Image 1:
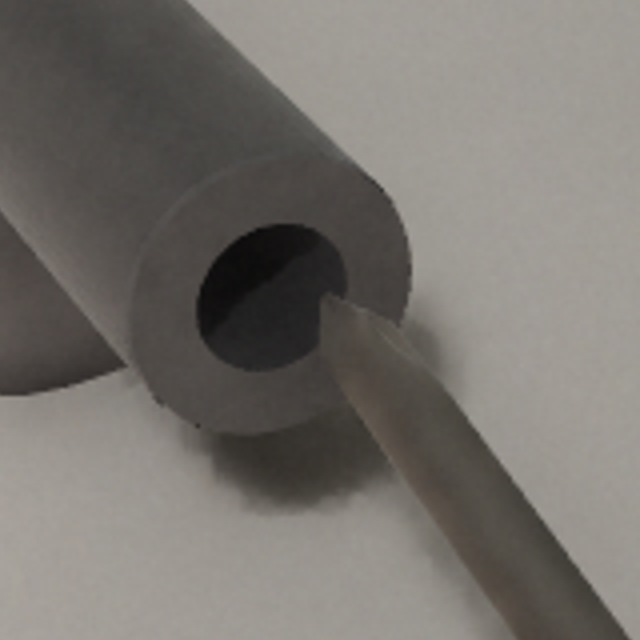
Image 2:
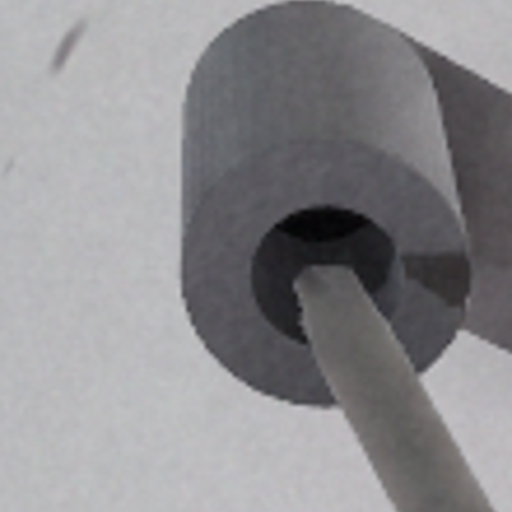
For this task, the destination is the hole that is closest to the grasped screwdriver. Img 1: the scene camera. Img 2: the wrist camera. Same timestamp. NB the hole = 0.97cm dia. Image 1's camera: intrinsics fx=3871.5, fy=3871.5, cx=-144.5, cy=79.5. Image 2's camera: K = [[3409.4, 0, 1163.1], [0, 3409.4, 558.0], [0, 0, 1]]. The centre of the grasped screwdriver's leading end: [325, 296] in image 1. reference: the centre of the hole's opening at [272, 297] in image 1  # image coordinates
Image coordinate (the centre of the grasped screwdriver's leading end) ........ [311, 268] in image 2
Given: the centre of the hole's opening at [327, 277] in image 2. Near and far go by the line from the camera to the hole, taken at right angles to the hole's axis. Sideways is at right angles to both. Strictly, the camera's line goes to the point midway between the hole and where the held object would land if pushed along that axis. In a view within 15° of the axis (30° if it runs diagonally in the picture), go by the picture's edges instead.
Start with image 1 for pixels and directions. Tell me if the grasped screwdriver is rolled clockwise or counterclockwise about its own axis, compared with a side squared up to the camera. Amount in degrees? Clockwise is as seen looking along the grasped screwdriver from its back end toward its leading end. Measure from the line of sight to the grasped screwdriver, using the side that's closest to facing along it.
23.8° counterclockwise
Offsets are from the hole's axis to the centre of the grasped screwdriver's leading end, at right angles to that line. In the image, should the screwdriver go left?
Yes
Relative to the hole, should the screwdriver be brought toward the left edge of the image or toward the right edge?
It should be brought toward the left edge.
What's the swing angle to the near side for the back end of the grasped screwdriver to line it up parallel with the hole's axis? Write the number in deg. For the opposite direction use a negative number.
+12.9
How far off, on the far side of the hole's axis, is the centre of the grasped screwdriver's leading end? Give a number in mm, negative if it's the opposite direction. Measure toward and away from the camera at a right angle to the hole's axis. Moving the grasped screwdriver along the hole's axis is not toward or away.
-1.5
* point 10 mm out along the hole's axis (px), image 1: [340, 372]
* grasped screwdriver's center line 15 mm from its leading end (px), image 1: [446, 463]
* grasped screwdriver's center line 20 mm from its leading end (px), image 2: [393, 418]
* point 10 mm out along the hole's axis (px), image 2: [332, 330]
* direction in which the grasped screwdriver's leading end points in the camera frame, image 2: [-0.43, -0.50, 0.75]
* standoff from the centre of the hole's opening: 5.7 mm
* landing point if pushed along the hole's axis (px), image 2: [308, 240]
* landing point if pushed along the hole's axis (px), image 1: [287, 255]
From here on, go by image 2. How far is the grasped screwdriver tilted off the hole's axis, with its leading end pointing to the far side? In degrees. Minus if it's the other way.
-8.4
